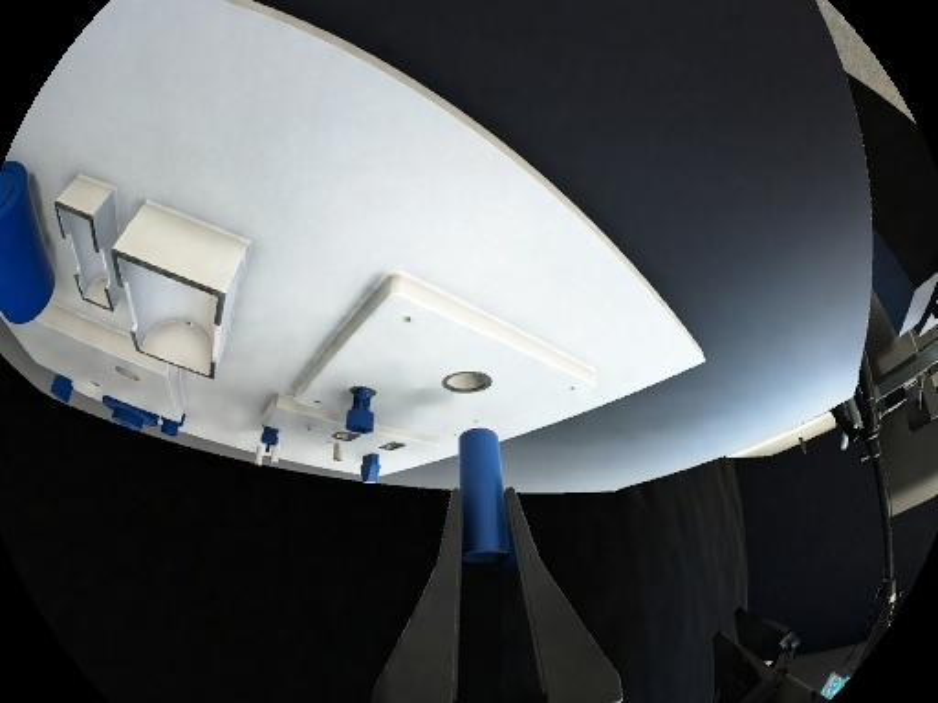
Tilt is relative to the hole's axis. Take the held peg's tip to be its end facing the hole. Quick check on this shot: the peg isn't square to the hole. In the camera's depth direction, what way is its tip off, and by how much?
Away from the camera, 18.3°
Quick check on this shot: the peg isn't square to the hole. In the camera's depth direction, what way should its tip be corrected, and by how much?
Toward the camera, 18.3°
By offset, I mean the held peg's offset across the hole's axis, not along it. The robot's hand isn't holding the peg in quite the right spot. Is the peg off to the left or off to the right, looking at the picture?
It's off to the right.
